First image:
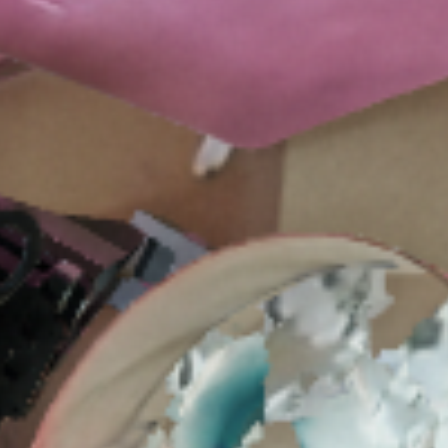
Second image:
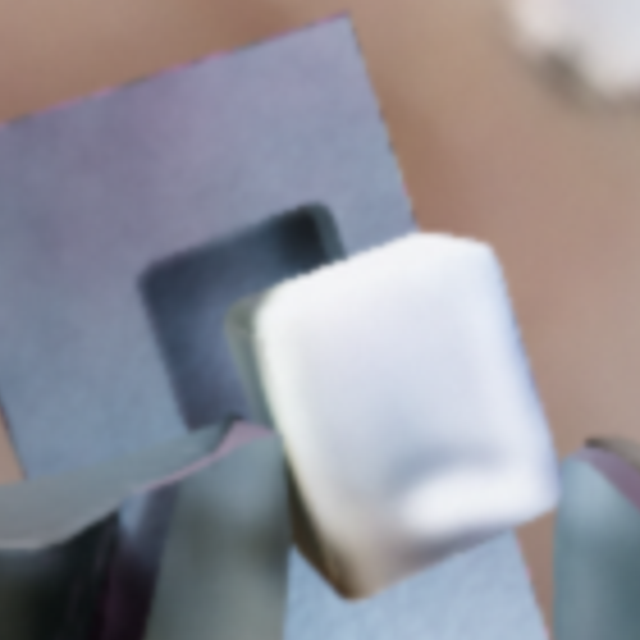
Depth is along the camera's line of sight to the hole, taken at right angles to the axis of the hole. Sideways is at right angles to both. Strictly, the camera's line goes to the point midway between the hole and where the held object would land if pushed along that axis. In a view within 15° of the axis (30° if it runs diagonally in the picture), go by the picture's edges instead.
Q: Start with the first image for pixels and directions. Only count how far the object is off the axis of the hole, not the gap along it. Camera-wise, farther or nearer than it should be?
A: Nearer
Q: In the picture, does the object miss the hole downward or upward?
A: It misses upward in the picture.
